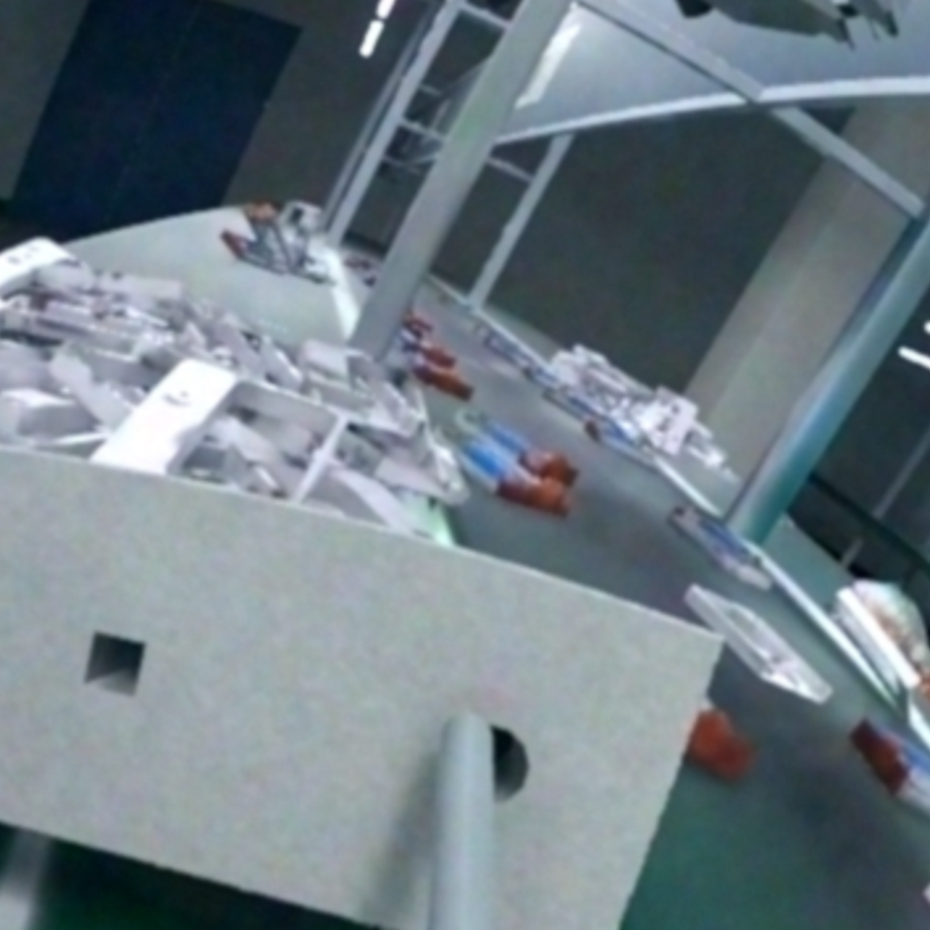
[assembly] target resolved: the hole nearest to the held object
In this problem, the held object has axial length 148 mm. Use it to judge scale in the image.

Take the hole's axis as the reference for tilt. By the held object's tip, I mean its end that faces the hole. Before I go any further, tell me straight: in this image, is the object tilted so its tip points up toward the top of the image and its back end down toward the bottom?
Yes
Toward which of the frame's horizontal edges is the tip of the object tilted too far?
Toward the top edge
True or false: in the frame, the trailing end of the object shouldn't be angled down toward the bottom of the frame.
True
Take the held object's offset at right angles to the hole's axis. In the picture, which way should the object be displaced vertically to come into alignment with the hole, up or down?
Down
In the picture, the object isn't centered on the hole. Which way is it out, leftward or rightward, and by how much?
Leftward, 3.3 mm
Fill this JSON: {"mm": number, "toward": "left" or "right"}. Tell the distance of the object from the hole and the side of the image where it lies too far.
{"mm": 3.3, "toward": "left"}
